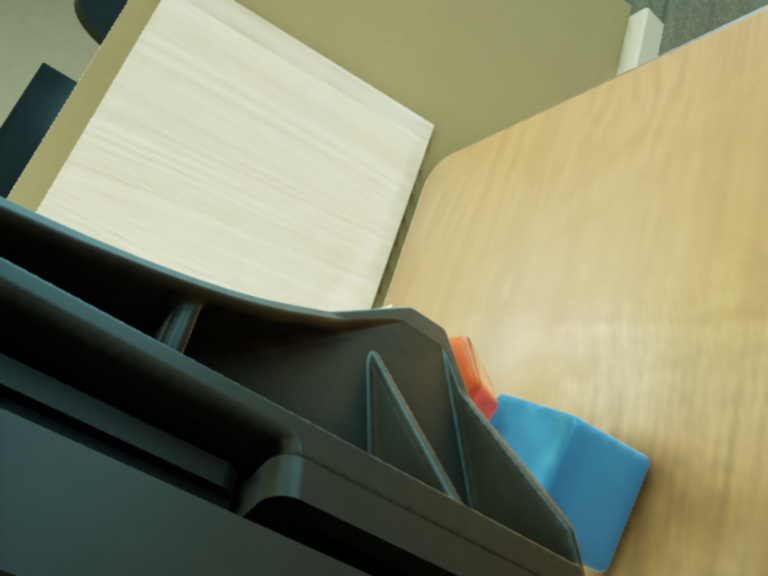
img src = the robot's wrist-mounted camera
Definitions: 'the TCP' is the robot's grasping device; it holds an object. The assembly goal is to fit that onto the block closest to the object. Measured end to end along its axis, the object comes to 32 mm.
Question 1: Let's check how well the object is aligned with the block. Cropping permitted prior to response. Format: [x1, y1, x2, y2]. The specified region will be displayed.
[300, 230, 640, 570]
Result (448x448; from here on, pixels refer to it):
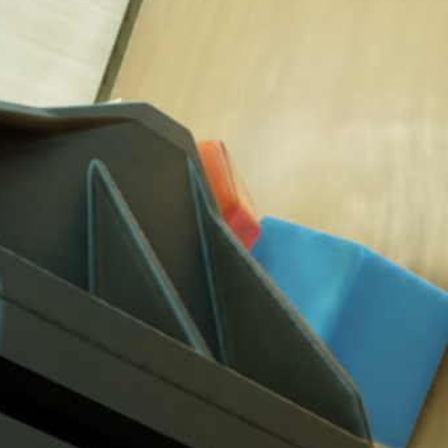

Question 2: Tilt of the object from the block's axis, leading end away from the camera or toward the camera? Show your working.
Leading end at (232, 233)
10 mm back along its center line: (196, 215)
If it were straight, that would be at (194, 213)
The difference has a component of 2.0 px toward the camera
At about 3.13 px/mm, that's 2.0 / 3.13 = 0.6 mm
Its rear end leans asin(0.6 / 10) = 3° that way, so its leading end points away from the camera
Answer: away

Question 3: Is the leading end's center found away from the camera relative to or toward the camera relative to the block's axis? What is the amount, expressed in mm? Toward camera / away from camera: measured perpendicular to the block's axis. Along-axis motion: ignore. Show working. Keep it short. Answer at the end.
Leading end at (232, 233), block at (274, 301)
Gap along the axis ≈ 5.8 mm
Pushed straight on, it lands at (252, 244)
Its miss has a component of 43.5 px away from the camera
Scale that way ≈ 3.56 px/mm
Offset = 43.5 / 3.56 = 12.2 mm
Answer: away, 12.2 mm

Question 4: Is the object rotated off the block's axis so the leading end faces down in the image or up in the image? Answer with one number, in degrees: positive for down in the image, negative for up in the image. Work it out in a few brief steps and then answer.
Leading end at (232, 233)
10 mm back along its center line: (196, 215)
If it were straight, that would be at (194, 213)
The difference has a component of 0.5 px down in the image
At about 5.3 px/mm, that's 0.5 / 5.3 = 0.1 mm
Its rear end leans asin(0.1 / 10) = 1° that way, so its leading end points up in the image
Answer: -1
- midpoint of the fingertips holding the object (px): (127, 151)
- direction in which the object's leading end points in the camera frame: [0.75, 0.43, 0.51]
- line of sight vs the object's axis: 48 deg
